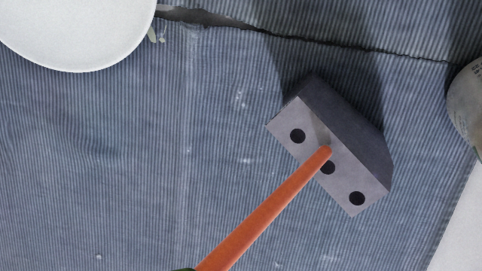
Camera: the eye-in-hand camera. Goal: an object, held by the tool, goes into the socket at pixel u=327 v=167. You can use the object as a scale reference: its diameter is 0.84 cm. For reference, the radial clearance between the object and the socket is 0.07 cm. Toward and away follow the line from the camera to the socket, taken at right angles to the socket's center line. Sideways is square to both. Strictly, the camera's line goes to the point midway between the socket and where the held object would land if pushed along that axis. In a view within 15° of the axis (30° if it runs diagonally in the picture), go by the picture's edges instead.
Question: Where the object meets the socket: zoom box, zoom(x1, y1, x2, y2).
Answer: zoom(270, 80, 370, 180)
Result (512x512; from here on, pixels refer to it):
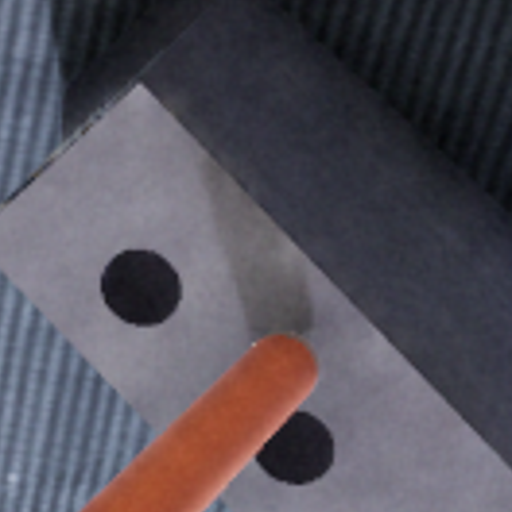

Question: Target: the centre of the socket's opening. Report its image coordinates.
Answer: [293, 447]

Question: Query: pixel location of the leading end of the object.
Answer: [286, 364]

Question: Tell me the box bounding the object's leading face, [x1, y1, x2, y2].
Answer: [251, 329, 322, 398]

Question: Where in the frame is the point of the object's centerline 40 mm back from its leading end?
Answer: [179, 474]

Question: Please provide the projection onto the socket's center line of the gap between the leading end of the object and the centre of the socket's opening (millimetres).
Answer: 3.2 mm

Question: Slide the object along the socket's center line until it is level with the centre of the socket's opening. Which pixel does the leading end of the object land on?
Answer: [291, 354]

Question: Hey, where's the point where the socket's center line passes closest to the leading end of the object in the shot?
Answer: [288, 457]

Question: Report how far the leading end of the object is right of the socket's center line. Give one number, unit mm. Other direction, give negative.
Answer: -5.0

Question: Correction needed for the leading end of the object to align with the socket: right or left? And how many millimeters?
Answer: right, 5.0 mm

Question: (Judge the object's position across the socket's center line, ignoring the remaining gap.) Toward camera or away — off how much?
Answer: 10.7 mm toward the camera.

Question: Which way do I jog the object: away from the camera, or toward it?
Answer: away

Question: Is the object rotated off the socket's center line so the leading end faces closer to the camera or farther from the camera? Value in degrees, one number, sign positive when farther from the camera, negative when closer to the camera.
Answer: 2.3

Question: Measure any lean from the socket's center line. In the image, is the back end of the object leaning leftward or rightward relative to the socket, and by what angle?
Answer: Leftward, 6.0°

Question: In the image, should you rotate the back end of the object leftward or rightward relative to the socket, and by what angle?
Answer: Rightward, 6.0°

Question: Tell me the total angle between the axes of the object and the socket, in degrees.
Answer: 6.5°
